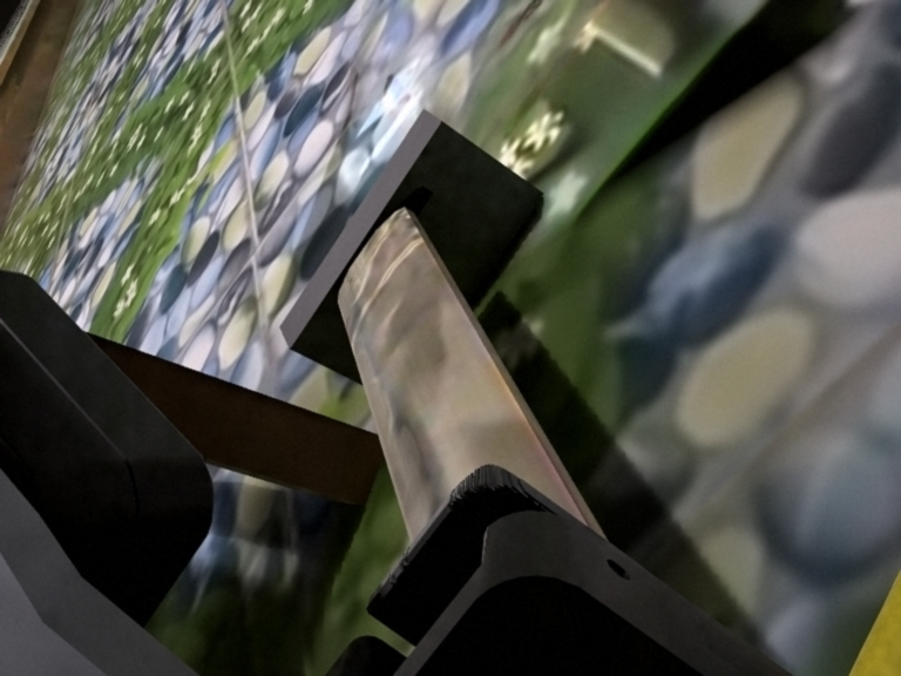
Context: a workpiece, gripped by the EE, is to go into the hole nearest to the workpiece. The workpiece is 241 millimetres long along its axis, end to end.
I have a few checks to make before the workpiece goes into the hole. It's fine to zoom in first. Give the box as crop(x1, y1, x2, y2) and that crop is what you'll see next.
crop(240, 140, 620, 520)
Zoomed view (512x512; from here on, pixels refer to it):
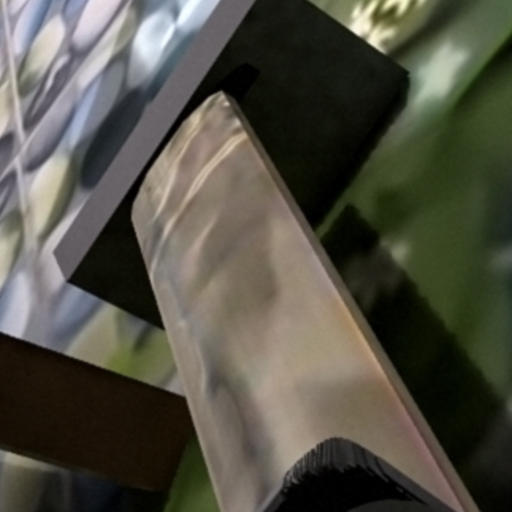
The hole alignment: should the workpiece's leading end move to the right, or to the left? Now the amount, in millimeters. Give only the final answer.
right, 9.0 mm
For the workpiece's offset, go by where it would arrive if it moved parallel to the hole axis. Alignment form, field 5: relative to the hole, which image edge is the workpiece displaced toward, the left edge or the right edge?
Left edge
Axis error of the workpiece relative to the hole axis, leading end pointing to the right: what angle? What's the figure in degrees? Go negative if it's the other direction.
7
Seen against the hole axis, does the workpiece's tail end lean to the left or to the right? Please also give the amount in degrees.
left, 7°
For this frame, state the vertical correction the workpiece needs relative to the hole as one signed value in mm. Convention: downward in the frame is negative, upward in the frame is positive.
+5.3 mm
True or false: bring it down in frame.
False
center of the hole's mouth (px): (202, 130)
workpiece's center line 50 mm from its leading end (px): (204, 220)
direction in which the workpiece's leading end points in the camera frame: [-0.21, -0.41, 0.89]
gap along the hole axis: 4.1 mm
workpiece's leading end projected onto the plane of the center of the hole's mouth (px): (173, 150)
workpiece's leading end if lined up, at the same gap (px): (206, 135)
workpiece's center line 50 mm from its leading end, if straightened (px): (227, 219)
